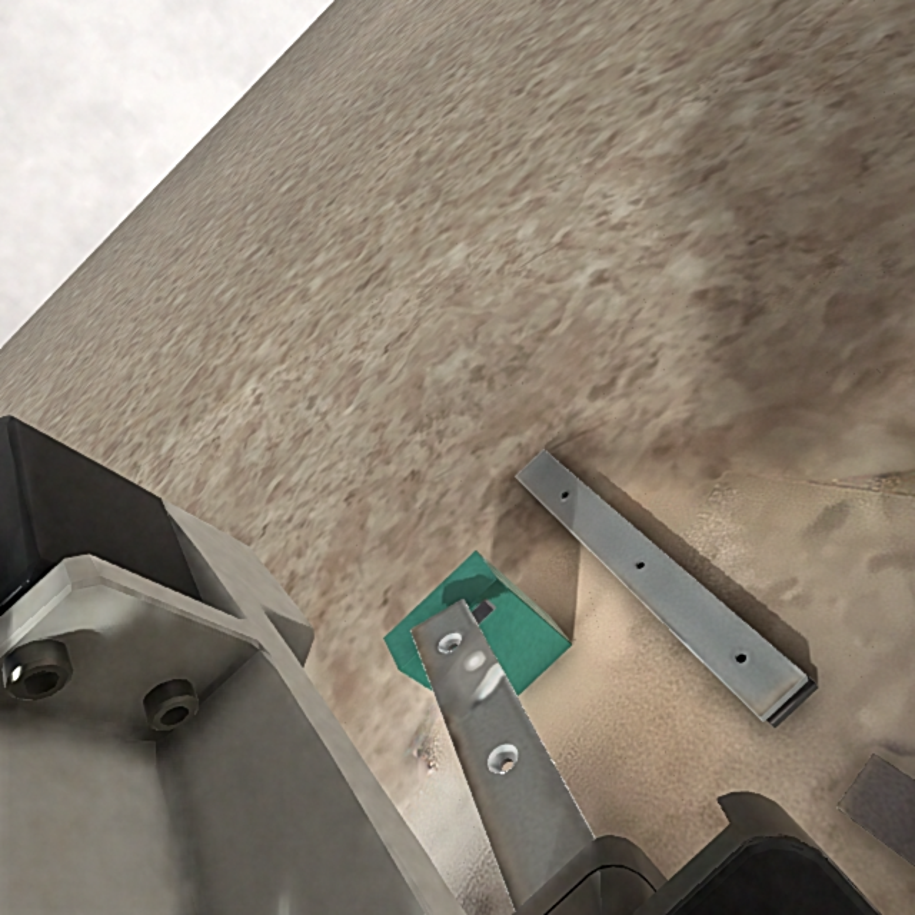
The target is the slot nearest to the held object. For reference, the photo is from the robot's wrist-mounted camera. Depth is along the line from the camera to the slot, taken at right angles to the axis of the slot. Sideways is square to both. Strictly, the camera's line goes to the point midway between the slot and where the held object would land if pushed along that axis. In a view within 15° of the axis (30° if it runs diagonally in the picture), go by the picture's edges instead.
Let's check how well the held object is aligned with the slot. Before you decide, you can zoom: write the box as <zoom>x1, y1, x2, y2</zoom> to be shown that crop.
<zoom>300, 500, 650, 850</zoom>
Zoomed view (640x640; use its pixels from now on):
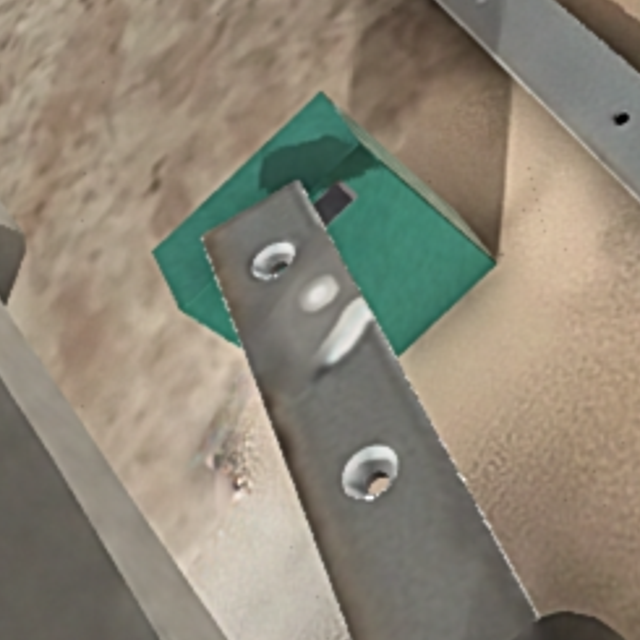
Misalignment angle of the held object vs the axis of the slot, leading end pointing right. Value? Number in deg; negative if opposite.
3
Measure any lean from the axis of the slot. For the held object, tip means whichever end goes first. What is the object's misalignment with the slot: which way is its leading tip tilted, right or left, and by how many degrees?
Right, 3 degrees
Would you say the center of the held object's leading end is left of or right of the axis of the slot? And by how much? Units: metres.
Left, 0.0065 m
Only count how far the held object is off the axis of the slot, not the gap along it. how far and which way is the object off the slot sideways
6.5 mm left
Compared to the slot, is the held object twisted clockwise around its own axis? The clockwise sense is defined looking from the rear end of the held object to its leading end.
Yes
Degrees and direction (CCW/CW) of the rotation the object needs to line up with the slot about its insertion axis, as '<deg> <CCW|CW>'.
15 CCW
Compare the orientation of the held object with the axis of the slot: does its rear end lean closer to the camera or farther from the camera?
Closer
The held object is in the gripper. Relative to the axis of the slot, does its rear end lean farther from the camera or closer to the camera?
Closer
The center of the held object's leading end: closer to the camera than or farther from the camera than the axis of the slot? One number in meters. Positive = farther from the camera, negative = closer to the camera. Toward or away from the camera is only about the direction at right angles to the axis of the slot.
-0.0161
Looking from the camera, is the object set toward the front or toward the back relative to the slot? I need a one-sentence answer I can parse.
It is set toward the front.
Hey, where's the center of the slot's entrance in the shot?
[300, 233]
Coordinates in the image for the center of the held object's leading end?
[253, 213]
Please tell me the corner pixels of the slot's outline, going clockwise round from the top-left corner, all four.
[246, 268], [335, 183], [354, 199], [266, 282]
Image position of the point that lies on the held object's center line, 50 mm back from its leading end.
[318, 357]
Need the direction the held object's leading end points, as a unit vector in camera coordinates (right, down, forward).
[-0.26, -0.29, 0.92]
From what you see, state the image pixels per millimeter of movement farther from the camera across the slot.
3.1
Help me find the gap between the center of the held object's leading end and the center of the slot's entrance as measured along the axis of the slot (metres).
0.0026 m
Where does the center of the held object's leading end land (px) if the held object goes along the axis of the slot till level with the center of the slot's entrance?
[248, 206]
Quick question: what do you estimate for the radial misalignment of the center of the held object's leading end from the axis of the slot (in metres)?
0.0173 m
